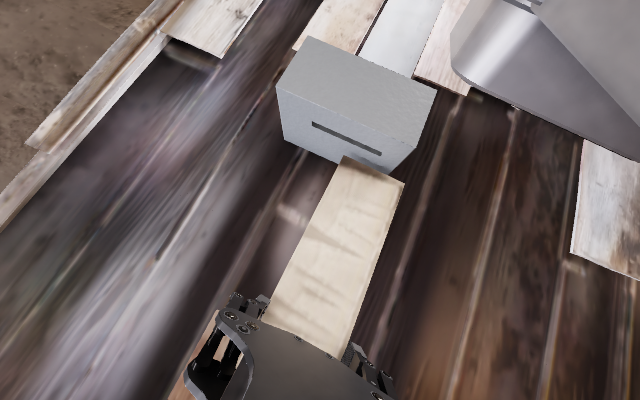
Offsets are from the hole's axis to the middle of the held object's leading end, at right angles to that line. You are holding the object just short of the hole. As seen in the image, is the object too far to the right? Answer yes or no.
Yes
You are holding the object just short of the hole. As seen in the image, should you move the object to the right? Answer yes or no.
No
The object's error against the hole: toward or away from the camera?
Away
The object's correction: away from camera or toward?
Toward the camera.
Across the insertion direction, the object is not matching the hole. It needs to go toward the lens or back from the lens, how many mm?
Toward the lens, 19.2 mm.
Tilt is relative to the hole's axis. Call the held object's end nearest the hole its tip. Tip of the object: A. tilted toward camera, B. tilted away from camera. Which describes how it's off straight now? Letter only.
B
